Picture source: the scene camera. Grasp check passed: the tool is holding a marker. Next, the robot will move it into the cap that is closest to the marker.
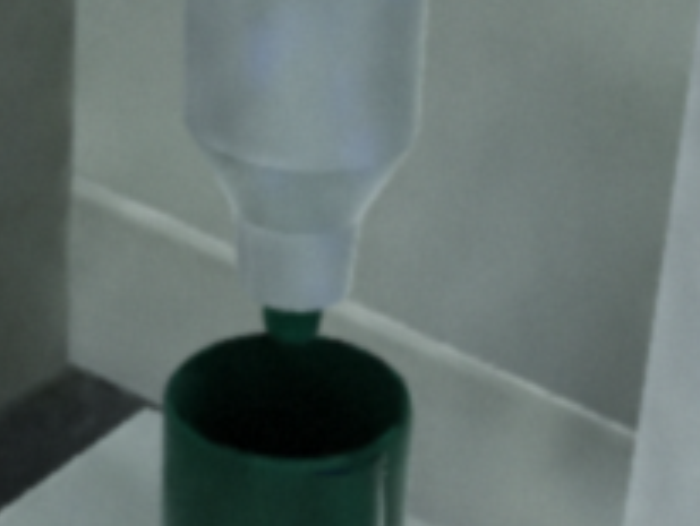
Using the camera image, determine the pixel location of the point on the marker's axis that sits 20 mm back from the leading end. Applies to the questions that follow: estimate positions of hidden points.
x=306, y=62
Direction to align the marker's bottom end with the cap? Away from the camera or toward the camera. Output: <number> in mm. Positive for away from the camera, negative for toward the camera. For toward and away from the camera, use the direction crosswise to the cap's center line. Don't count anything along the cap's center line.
0
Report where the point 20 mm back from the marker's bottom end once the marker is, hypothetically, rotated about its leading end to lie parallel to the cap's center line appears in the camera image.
x=310, y=72
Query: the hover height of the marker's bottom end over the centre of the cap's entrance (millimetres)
5 mm
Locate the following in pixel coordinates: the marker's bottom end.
x=291, y=340
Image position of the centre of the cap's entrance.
x=291, y=397
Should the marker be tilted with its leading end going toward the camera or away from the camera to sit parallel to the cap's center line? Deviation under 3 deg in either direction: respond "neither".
Away
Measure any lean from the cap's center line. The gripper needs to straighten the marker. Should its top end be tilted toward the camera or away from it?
toward
